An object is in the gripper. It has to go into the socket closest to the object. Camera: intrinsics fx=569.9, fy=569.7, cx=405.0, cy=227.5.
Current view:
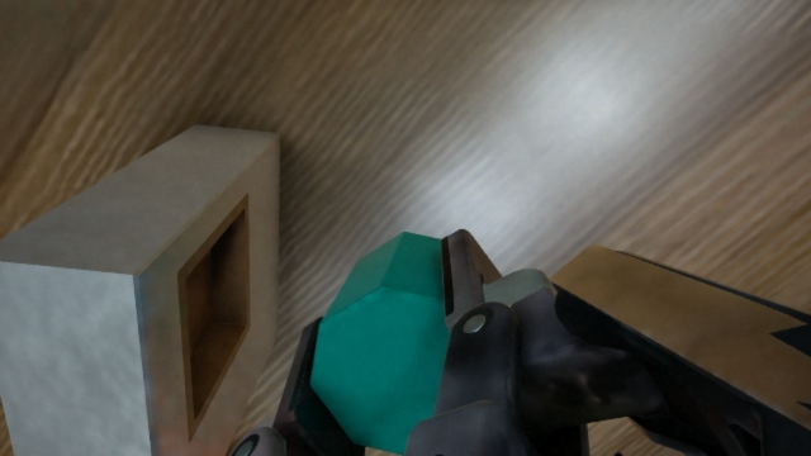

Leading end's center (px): (335, 316)
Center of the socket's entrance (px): (221, 306)
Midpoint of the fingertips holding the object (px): (407, 309)
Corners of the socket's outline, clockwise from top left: (244, 207), (246, 325), (194, 422), (185, 278)
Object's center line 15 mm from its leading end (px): (396, 330)
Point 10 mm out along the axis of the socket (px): (258, 309)
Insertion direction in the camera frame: [-0.99, -0.10, 0.00]
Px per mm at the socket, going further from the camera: 1.1
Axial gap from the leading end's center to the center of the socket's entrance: 32 mm
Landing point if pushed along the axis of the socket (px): (202, 303)
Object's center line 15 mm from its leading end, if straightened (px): (397, 323)
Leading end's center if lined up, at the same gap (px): (341, 318)

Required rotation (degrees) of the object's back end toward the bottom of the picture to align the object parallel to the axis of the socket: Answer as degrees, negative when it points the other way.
-7

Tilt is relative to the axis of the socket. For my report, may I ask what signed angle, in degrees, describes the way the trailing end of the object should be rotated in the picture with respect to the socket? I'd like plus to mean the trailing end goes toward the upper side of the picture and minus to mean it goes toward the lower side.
+7°

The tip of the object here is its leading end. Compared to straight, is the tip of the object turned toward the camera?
No

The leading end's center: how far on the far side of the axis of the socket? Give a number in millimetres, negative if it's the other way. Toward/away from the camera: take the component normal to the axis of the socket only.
-15

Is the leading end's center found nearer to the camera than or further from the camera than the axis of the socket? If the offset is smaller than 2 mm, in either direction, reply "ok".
Nearer

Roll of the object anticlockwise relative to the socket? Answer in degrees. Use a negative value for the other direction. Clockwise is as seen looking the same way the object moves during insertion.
-6

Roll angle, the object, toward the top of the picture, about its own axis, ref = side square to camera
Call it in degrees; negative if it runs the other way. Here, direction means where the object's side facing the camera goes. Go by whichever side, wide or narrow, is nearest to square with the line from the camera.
-27
